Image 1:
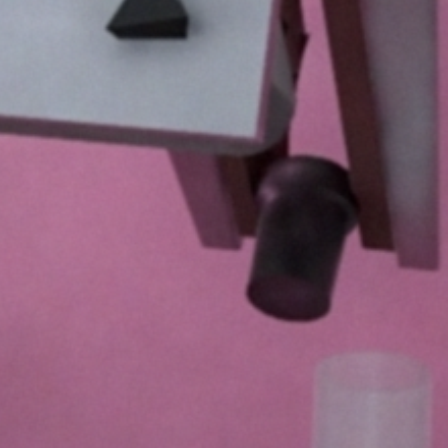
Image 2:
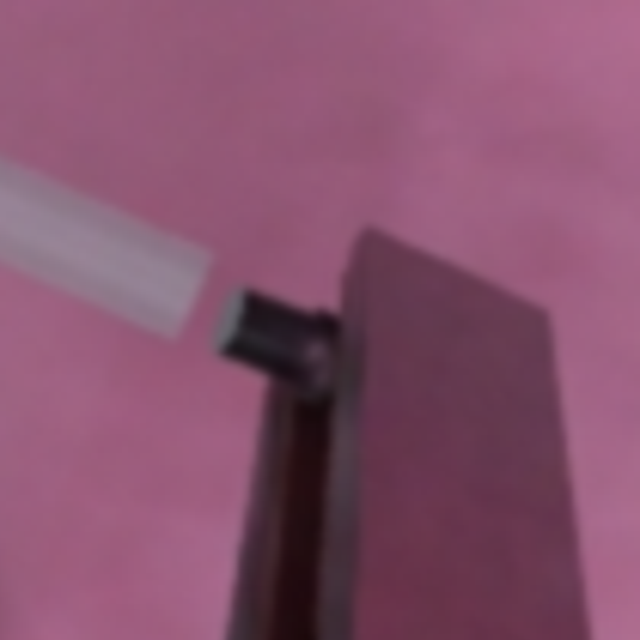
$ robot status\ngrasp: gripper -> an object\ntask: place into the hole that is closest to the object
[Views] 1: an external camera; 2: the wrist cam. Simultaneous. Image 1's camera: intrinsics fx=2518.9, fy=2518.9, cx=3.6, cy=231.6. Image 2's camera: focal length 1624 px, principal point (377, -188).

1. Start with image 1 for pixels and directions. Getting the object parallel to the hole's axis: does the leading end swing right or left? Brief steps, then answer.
Leading end at (288, 299)
10 mm back along its center line: (309, 197)
If it were straight, that would be at (293, 186)
The difference has a component of 15.5 px right
At about 12.23 px/mm, that's 15.5 / 12.23 = 1.3 mm
Its tail end leans asin(1.3 / 10) = 7° that way, so its leading end points left
Final answer: Right
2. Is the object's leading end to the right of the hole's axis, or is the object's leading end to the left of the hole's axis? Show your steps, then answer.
Leading end at (288, 299), hole at (373, 373)
Gap along the axis ≈ 3.5 mm
Pushed straight in, it lands at (286, 339)
Its miss has a component of 88.4 px left
Scale that way ≈ 12.45 px/mm
Offset = 88.4 / 12.45 = 7.1 mm
Final answer: Left
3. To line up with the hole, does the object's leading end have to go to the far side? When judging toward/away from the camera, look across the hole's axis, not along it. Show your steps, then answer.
Image 1: leading end at (288, 299), hole at (373, 373)
Image 2: leading end at (228, 319), hole at (194, 297)
Let g be the gap along the axis, d the offset away from image 1's camera, and s the offset to the right in image 1
s ≈ -7.1 mm
In image 1 it looks 5.7 mm out along the axis: 0.94 g - 0.35 d - 0.01 s = 5.7
In image 2 it looks 0.6 mm across the axis (down is positive): -0.76 d + 0.65 s = 0.6
Solving: g = 3.4 mm, d = -6.9 mm
Final answer: Yes
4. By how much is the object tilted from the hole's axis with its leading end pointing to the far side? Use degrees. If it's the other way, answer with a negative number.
-10
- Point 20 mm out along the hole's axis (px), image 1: (381, 153)
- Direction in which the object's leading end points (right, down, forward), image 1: [-0.23, 0.82, -0.52]
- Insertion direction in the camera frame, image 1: [-0.09, 0.91, -0.39]
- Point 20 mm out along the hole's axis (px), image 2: (368, 376)
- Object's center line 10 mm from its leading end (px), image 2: (317, 354)
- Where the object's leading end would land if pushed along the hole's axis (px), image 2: (196, 304)
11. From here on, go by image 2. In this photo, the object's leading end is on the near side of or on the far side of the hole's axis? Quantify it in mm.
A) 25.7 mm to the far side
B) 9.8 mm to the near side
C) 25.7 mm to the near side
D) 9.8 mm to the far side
B
